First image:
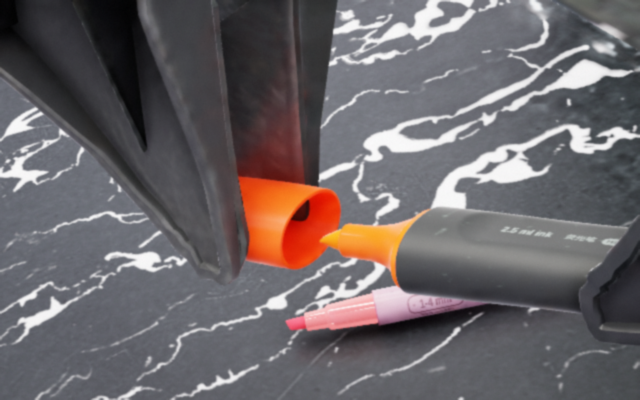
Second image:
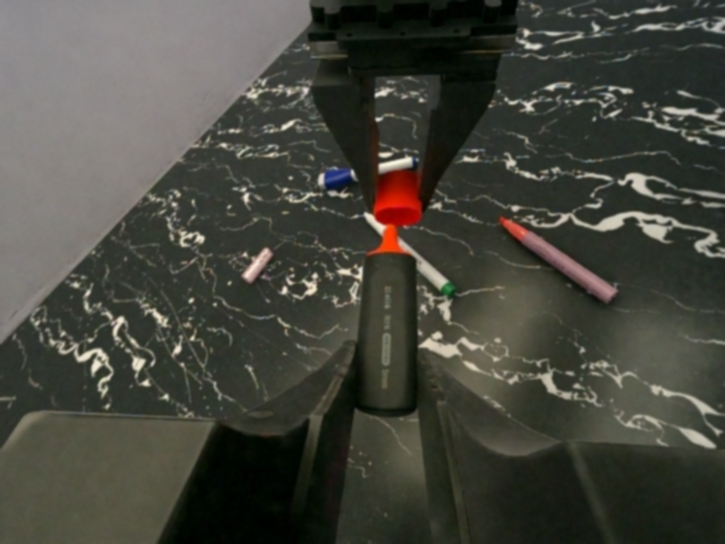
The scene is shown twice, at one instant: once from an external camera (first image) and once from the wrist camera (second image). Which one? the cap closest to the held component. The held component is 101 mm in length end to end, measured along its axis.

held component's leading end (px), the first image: x=323, y=237
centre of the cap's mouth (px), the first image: x=311, y=228
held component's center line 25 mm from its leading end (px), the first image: x=416, y=248
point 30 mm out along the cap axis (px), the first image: x=422, y=248
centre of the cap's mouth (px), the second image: x=397, y=216
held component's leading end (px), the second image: x=390, y=224
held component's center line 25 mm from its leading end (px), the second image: x=389, y=258
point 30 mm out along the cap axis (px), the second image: x=396, y=259
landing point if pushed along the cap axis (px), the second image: x=391, y=216
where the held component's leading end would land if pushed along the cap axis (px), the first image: x=303, y=234
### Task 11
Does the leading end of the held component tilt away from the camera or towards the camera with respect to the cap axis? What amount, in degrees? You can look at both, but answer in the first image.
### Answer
1° away
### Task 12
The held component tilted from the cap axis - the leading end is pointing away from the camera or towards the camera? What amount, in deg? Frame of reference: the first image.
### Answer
1° away
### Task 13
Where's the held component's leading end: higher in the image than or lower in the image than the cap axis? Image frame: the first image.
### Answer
lower
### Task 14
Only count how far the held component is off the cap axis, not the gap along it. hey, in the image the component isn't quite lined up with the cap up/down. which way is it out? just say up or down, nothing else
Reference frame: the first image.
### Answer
down
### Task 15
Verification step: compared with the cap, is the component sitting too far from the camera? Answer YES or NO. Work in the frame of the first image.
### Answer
NO
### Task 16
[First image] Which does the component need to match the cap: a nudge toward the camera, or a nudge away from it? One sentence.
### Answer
It needs a nudge away from the camera.
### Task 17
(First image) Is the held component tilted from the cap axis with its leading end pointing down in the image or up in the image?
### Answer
down
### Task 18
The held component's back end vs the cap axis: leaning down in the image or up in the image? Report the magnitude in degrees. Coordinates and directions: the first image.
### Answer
3° up
